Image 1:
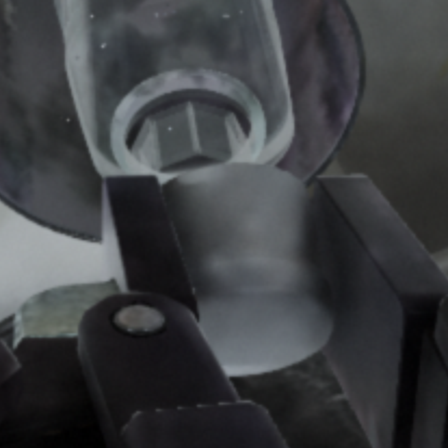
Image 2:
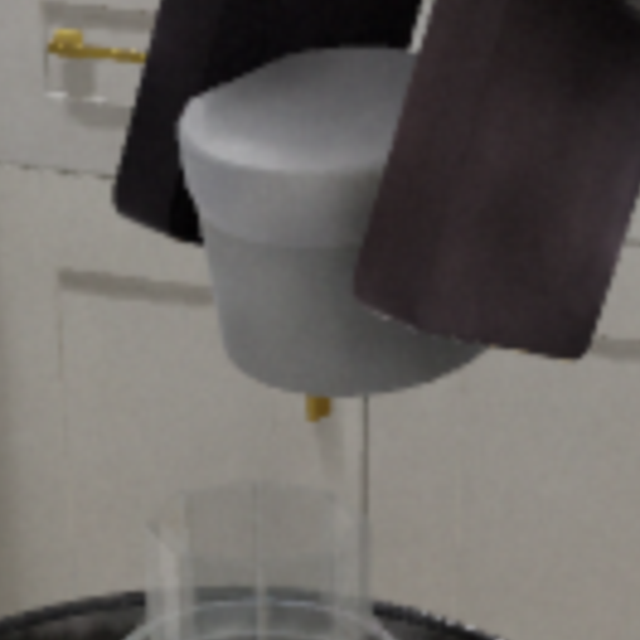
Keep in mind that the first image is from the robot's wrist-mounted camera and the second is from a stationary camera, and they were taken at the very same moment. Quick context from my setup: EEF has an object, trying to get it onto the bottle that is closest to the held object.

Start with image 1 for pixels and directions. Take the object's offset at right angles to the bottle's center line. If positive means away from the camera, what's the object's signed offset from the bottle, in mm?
-10.1 mm
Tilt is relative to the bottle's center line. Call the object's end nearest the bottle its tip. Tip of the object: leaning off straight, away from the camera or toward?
Toward
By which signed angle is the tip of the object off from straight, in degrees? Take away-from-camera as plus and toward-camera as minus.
-14°
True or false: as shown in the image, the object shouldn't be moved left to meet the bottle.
False
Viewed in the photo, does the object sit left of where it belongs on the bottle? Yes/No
No
